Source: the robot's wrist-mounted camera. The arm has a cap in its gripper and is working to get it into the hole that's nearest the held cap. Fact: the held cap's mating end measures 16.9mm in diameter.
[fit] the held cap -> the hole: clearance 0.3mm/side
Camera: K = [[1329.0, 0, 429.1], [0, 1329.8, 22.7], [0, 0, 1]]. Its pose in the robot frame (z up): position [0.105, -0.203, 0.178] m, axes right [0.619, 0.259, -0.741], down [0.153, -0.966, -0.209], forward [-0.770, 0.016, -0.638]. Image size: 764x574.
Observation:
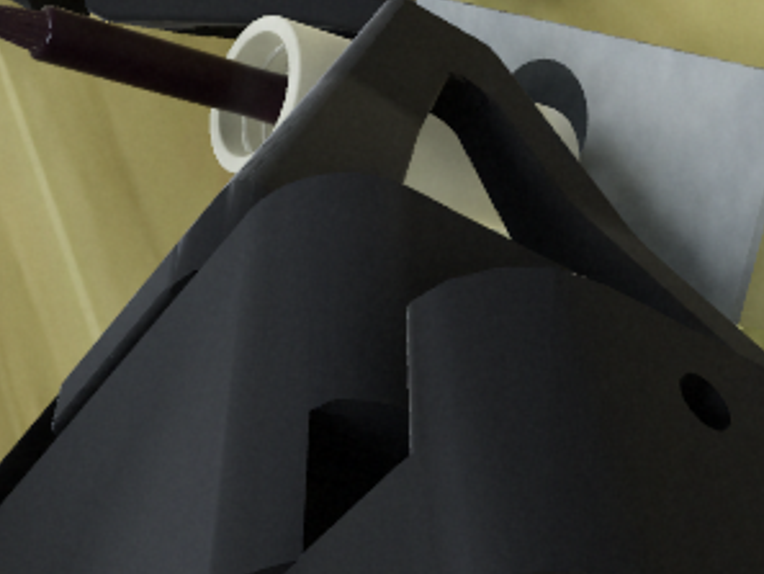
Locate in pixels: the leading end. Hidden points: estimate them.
[534, 170]
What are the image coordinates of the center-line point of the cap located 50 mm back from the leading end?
[172, 71]
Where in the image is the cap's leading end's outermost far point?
[493, 161]
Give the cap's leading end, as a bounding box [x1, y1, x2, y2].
[490, 107, 581, 235]
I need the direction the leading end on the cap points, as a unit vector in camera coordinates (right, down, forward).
[0.77, 0.26, 0.58]
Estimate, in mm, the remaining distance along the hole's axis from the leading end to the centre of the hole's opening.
1.6 mm
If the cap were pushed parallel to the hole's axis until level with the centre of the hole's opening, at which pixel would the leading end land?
[543, 172]
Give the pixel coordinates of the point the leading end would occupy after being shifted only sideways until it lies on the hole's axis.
[526, 125]
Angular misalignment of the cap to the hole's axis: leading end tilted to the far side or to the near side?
near side
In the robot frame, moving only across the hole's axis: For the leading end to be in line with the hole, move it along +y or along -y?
+y
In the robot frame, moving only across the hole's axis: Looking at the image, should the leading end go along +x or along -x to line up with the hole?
-x
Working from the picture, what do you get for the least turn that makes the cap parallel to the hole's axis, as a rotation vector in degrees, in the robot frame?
[3, 4, 0]
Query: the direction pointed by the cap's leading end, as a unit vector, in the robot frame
[0.07, -0.05, -1.00]
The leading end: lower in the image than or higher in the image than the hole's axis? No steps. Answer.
lower
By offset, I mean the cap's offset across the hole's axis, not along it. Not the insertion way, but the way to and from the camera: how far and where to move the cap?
3.0 mm farther from the camera
